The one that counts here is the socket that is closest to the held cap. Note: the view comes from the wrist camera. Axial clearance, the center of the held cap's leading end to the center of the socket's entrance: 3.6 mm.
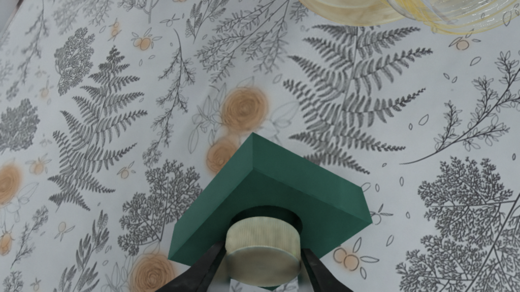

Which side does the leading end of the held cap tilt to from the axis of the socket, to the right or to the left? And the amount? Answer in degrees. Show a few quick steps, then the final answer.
Leading end at (263, 238)
10 mm back along its center line: (262, 260)
If it were straight, that would be at (263, 260)
The difference has a component of 1.6 px to the left
At about 2.54 px/mm, that's 1.6 / 2.54 = 0.6 mm
Its tail end leans asin(0.6 / 10) = 3° that way, so its leading end points to the right
Answer: 3° right
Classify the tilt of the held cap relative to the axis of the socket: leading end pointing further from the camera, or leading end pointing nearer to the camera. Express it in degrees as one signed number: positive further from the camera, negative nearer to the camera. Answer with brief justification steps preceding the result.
Leading end at (263, 238)
10 mm back along its center line: (262, 260)
If it were straight, that would be at (263, 260)
The difference has a component of 0.2 px nearer to the camera
At about 1.34 px/mm, that's 0.2 / 1.34 = 0.1 mm
Its tail end leans asin(0.1 / 10) = 1° that way, so its leading end points further from the camera
Answer: 1
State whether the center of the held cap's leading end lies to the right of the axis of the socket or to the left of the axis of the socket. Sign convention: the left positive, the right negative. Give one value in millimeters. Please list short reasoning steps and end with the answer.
Leading end at (263, 238), socket at (265, 228)
Gap along the axis ≈ 3.6 mm
Pushed straight in, it lands at (262, 231)
Its miss has a component of 2.9 px to the left
Scale that way ≈ 2.37 px/mm
Offset = 2.9 / 2.37 = 1.2 mm
Answer: 1.2
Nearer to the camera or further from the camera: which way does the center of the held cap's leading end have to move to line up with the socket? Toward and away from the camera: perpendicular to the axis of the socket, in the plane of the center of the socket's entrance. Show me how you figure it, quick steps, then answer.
Leading end at (263, 238), socket at (265, 228)
Gap along the axis ≈ 3.6 mm
Pushed straight in, it lands at (262, 231)
Its miss has a component of 2.5 px further from the camera
Scale that way ≈ 1.39 px/mm
Offset = 2.5 / 1.39 = 1.8 mm
Answer: Nearer
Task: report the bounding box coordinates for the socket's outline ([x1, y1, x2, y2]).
[228, 205, 302, 249]
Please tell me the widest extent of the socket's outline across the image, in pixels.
74
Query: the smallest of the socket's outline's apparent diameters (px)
43
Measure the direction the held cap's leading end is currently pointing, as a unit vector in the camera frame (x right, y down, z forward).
[0.05, -0.65, 0.76]
